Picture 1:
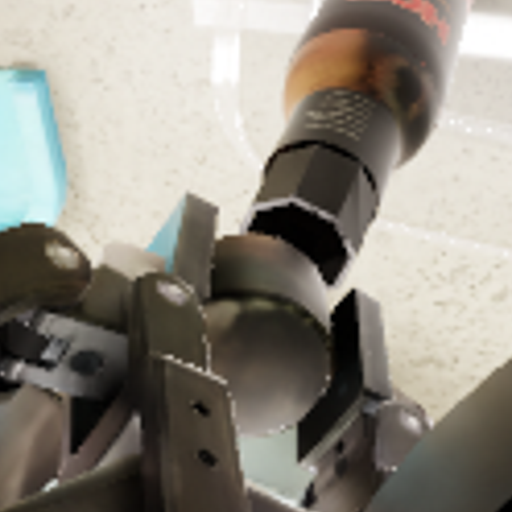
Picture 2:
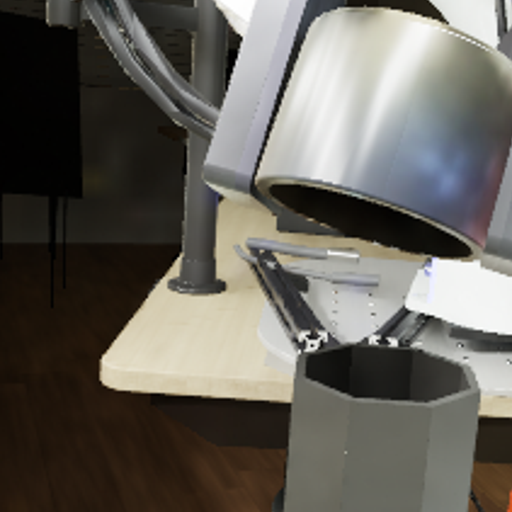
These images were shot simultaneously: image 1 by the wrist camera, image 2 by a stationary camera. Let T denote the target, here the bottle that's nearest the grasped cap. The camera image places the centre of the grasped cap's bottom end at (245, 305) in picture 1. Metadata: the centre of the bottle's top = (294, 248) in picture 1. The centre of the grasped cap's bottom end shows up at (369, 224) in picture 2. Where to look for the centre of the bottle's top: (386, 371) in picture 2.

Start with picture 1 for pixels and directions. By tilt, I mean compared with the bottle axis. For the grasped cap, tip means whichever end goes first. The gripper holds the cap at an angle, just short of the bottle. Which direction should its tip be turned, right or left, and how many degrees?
Right, 13 degrees

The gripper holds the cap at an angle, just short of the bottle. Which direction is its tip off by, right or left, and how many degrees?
Left, 13 degrees

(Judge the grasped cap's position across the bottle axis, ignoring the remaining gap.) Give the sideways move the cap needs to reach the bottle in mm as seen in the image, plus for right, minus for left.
+4 mm

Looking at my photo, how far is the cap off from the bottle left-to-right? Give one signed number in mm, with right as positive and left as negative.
-4 mm

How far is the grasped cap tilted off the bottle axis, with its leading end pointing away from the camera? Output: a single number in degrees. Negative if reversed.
18
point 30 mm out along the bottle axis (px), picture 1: (253, 338)
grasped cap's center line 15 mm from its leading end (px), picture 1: (245, 343)
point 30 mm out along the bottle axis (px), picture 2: (406, 166)
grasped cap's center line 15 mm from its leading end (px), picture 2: (400, 124)
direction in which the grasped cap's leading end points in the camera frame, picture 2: [-0.29, 0.95, -0.13]
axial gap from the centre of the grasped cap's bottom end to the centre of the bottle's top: 21 mm
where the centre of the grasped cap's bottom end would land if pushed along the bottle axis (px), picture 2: (356, 371)
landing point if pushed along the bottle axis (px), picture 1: (275, 243)

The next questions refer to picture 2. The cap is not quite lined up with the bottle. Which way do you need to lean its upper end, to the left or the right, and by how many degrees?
To the left, 11°

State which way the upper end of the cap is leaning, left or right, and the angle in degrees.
Right, 11 degrees
